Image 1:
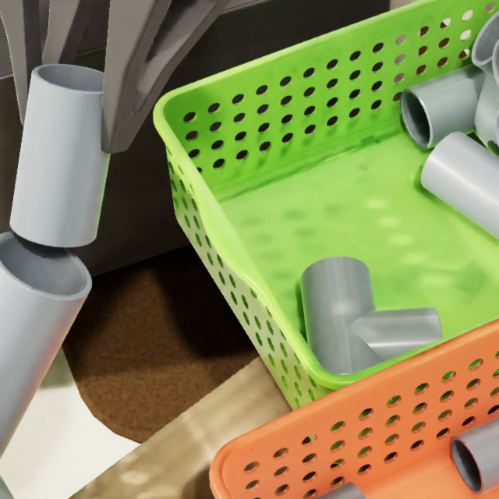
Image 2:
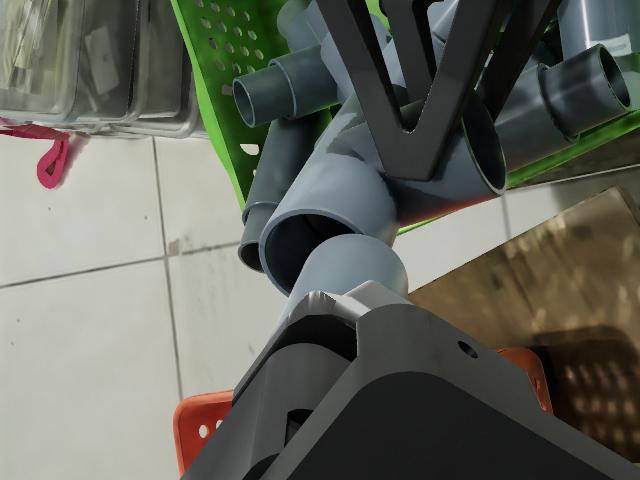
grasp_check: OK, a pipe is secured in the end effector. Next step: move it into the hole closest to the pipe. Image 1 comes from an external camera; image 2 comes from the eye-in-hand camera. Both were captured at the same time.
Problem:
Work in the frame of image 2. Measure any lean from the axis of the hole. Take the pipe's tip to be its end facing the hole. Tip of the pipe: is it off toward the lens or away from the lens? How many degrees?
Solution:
Away from the lens, 17°

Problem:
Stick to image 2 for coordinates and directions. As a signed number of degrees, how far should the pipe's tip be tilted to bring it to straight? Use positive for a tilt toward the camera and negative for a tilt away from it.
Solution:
+17°

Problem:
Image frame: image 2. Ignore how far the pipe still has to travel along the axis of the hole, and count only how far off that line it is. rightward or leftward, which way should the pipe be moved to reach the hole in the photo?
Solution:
leftward

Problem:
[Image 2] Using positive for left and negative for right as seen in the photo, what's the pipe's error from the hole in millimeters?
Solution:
-12.3 mm

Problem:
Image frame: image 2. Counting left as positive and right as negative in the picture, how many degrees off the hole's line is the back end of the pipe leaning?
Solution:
-2°

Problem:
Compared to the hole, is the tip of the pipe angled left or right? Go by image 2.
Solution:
Left.

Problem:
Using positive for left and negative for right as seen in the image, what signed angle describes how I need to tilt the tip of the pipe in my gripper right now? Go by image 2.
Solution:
-2°
